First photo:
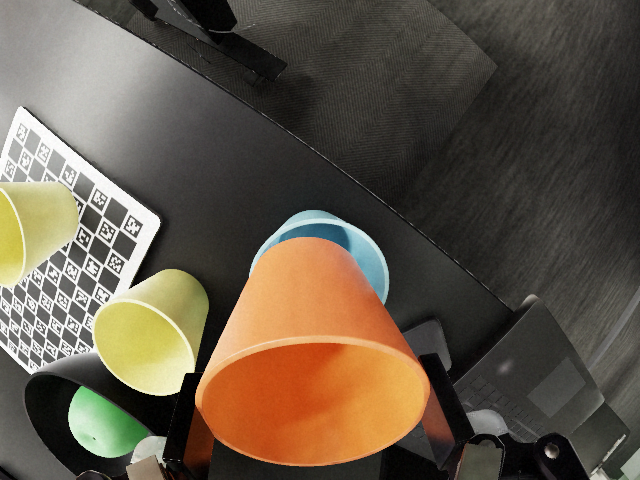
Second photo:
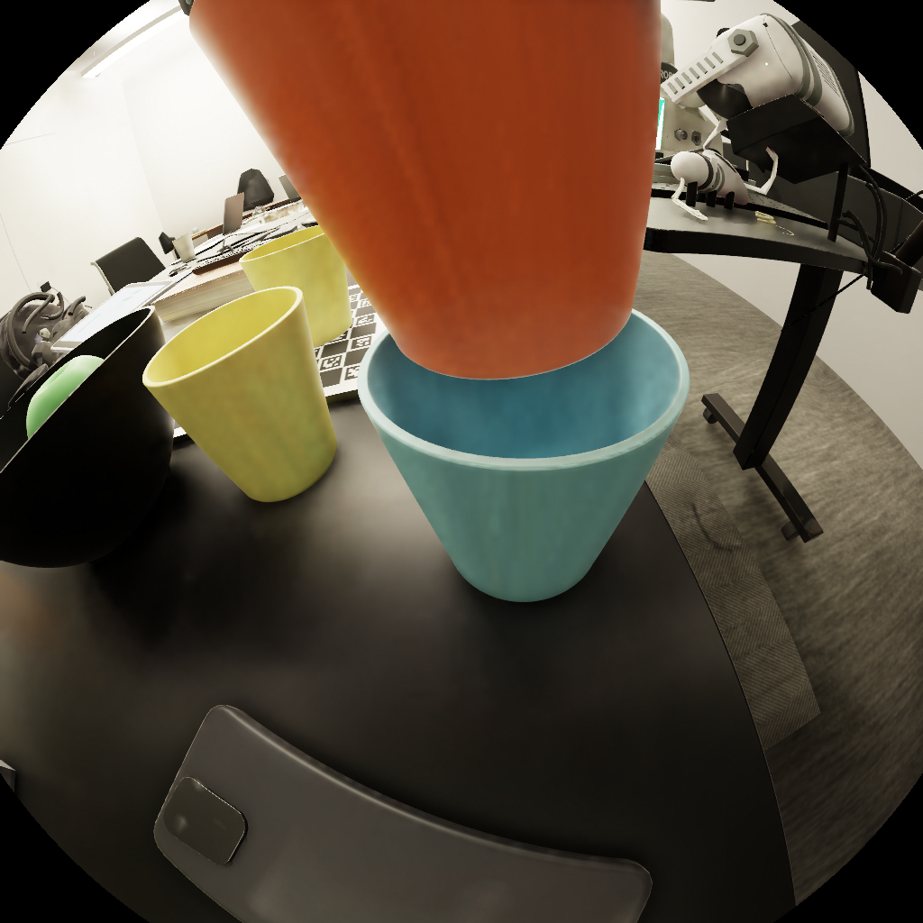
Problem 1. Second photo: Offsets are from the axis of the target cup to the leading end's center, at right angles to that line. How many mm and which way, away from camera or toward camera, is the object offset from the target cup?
8.4 mm away from the camera.
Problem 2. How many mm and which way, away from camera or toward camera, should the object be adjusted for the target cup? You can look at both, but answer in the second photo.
8.4 mm toward the camera.
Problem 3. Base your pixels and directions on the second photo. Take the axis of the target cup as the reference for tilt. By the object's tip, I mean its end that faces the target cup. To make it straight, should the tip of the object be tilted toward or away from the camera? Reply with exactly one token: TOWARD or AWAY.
TOWARD
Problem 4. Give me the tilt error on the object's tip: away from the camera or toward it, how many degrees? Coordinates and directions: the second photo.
Away from the camera, 8°
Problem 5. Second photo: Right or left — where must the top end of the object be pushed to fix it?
It must be pushed to the right.
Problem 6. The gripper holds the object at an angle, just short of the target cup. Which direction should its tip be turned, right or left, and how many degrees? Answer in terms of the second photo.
Left, 6 degrees
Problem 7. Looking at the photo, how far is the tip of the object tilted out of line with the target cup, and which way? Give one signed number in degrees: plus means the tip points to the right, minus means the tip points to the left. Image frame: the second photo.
6°
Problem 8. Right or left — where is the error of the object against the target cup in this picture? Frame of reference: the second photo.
Left
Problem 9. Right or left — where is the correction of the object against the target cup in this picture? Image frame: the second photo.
Right
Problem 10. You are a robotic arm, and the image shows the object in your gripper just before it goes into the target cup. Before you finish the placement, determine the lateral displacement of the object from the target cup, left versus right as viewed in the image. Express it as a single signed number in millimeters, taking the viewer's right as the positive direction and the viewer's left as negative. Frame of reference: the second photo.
-2.6 mm
